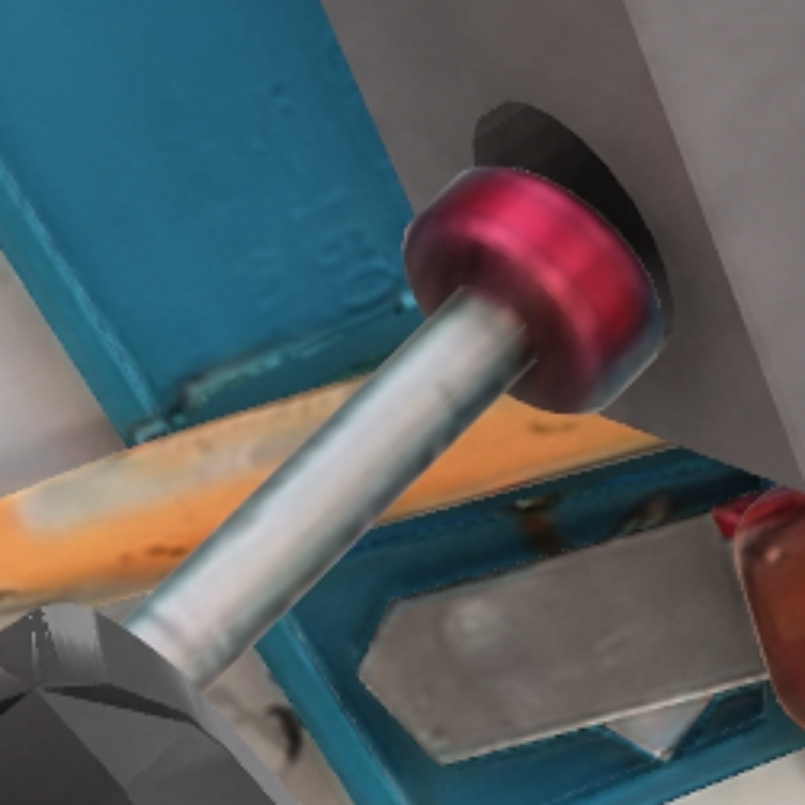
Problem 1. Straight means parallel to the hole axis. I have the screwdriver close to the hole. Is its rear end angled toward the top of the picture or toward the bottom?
Bottom

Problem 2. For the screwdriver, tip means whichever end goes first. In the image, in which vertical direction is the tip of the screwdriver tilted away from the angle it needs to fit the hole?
Up

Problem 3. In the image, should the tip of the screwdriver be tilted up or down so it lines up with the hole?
down

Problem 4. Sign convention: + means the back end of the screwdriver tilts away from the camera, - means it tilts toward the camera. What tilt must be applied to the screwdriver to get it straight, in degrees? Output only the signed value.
+4.9

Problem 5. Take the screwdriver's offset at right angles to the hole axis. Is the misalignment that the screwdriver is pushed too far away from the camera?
No

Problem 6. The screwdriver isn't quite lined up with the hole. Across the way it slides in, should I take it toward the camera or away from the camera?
away

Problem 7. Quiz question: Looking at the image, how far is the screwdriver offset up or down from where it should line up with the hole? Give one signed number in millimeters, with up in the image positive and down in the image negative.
-1 mm
